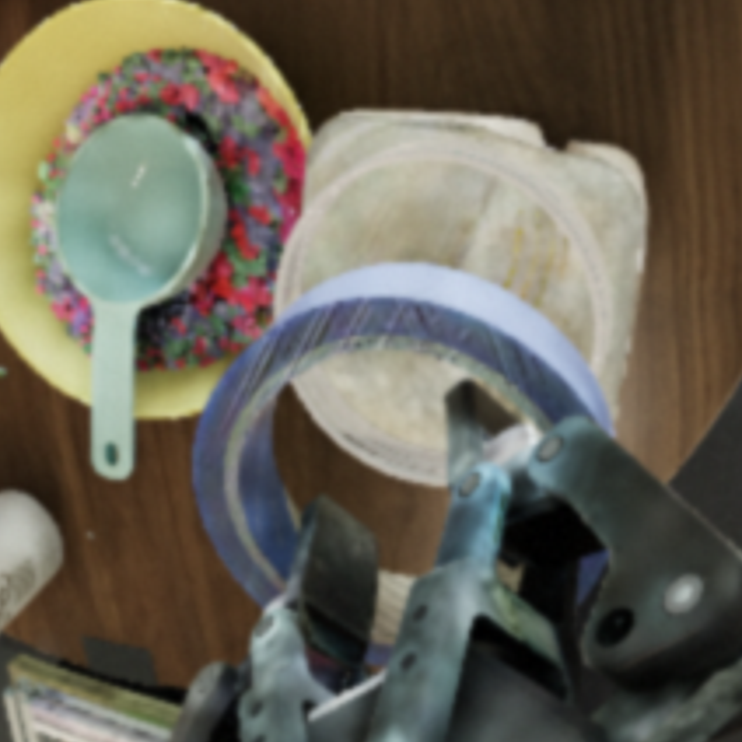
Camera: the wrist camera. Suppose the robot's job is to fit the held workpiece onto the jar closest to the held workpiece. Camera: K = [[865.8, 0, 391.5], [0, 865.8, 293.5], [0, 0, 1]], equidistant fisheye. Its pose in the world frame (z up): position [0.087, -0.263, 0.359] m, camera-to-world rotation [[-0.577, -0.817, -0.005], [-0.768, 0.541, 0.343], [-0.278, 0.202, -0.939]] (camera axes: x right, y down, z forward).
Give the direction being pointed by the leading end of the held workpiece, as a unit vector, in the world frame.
[0.13, 0.01, -0.99]

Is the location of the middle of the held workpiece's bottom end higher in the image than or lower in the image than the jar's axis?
lower

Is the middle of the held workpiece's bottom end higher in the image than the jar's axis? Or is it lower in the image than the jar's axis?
lower

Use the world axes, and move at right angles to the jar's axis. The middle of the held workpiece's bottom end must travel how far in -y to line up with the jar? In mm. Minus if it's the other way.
18.3

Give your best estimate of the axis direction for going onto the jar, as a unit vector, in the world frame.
[0.00, 0.00, -1.00]

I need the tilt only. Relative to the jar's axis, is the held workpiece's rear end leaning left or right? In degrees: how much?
5° right

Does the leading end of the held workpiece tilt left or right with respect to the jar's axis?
left

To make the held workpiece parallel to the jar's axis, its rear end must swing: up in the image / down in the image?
up

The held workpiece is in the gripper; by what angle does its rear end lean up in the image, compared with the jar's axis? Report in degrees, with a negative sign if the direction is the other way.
-6
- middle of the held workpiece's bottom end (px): (415, 454)
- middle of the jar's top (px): (430, 326)
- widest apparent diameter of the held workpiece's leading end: 388 px
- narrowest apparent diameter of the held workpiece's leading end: 339 px
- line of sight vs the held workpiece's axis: 30°
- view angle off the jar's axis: 19°
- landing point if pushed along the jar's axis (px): (427, 436)
